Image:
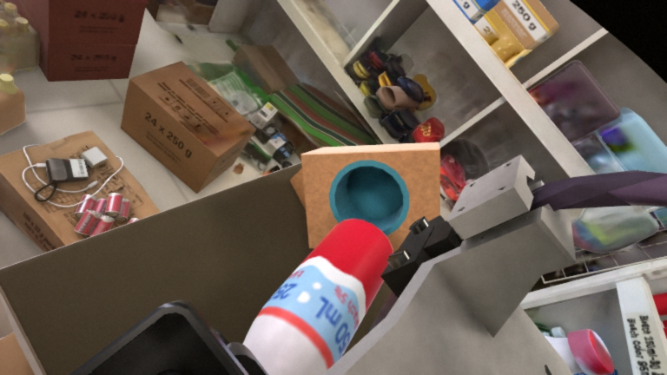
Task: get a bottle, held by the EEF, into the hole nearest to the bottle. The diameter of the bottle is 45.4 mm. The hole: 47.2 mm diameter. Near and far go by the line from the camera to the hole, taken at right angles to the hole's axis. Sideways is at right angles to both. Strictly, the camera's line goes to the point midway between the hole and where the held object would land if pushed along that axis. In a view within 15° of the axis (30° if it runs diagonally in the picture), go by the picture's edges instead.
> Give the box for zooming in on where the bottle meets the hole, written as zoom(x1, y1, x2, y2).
zoom(180, 55, 500, 375)
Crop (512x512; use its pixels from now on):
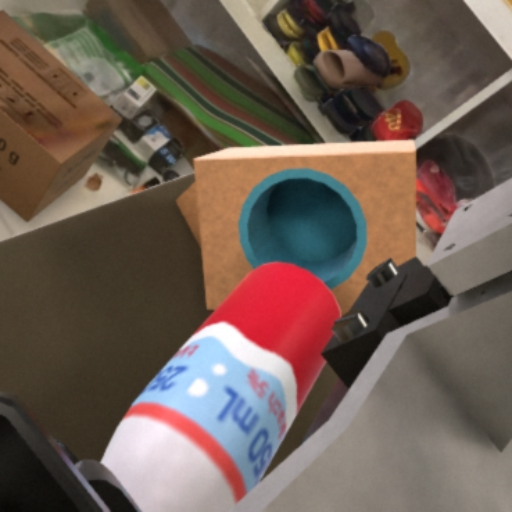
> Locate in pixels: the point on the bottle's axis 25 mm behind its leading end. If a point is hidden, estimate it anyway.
[266, 342]
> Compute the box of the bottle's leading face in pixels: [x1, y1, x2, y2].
[249, 259, 342, 345]
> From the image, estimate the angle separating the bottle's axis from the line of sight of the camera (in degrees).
46
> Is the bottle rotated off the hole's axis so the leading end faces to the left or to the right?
right
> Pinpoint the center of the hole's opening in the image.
[300, 232]
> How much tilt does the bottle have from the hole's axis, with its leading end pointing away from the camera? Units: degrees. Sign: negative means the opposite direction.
-21
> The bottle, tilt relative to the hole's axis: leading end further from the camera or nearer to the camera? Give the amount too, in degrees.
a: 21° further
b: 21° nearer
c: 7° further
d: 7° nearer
b
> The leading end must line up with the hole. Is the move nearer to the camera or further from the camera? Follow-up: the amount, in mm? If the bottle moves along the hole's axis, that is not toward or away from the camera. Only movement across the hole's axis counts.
25.5 mm nearer
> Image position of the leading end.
[293, 304]
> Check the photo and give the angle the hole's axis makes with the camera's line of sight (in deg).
18
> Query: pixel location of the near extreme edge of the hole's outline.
[328, 185]
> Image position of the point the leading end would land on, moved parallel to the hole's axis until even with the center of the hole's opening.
[298, 295]
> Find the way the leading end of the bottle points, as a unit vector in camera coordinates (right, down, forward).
[0.49, -0.45, 0.74]
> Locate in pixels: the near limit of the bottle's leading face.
[313, 270]
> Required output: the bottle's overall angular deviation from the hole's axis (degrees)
21
